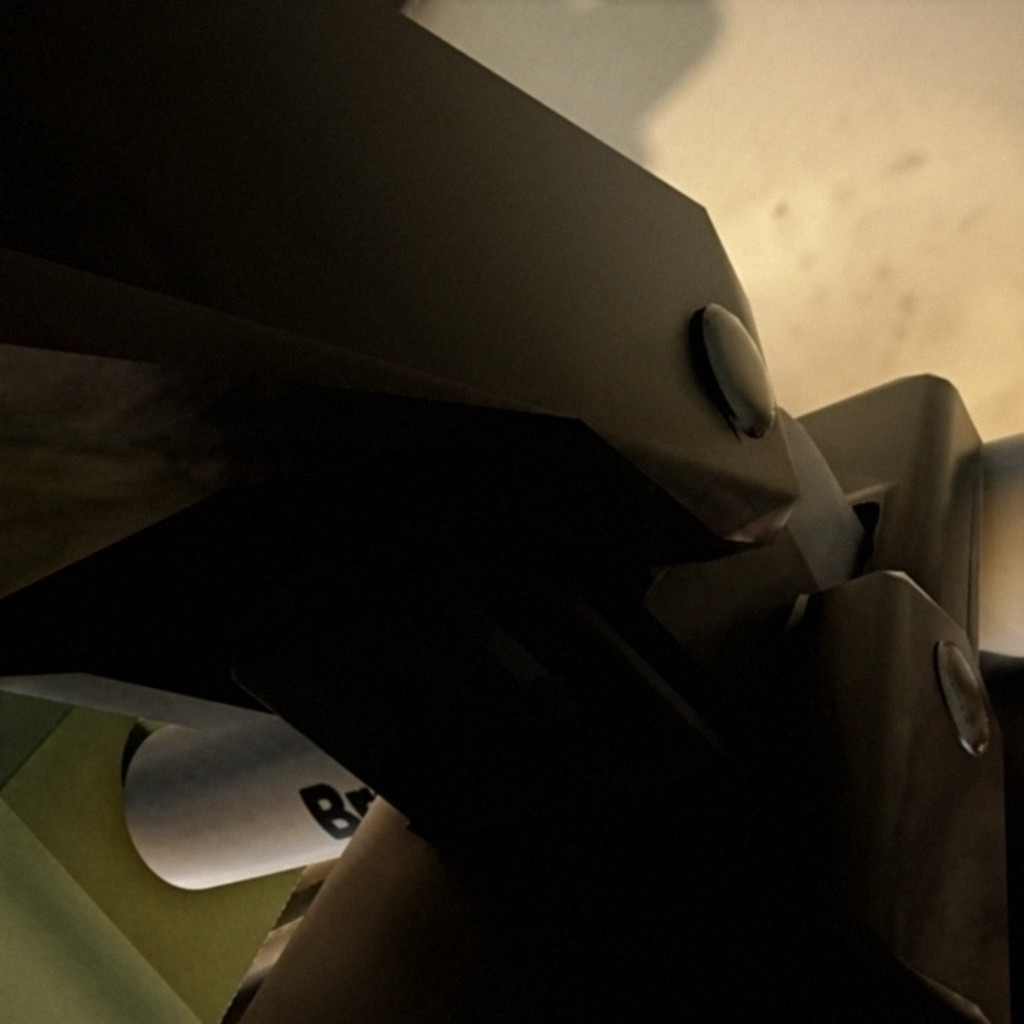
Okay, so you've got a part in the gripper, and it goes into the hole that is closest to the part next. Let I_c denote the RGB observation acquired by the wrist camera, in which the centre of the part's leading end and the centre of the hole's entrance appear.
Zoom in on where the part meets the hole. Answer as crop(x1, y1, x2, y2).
crop(0, 574, 450, 1024)
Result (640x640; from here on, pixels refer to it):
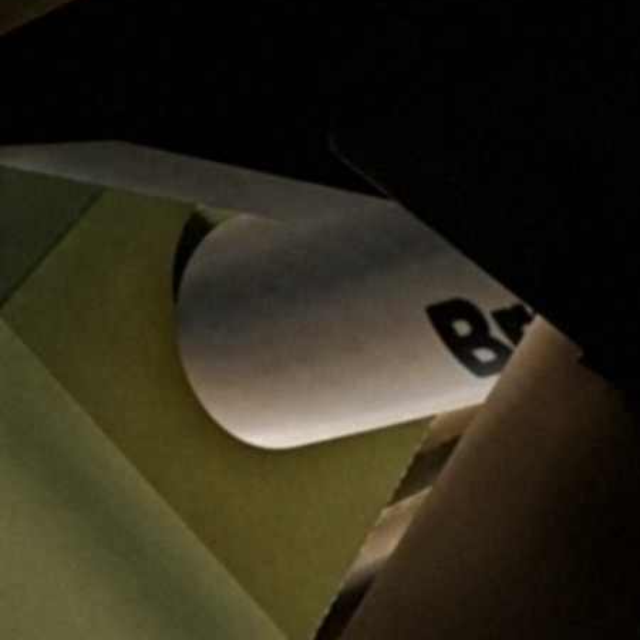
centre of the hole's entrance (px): [266, 292]
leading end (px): [272, 328]
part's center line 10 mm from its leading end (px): [363, 299]
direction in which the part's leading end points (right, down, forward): [-0.80, 0.33, 0.50]
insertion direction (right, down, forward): [-0.81, 0.32, 0.48]
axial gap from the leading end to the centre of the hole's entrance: 8 mm
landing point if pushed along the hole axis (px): [200, 349]
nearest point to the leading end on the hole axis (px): [337, 270]
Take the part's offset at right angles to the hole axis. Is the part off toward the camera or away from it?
toward
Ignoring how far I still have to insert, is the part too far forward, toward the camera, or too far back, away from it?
It's too far forward.
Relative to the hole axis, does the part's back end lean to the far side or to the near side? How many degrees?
1.3 degrees to the near side
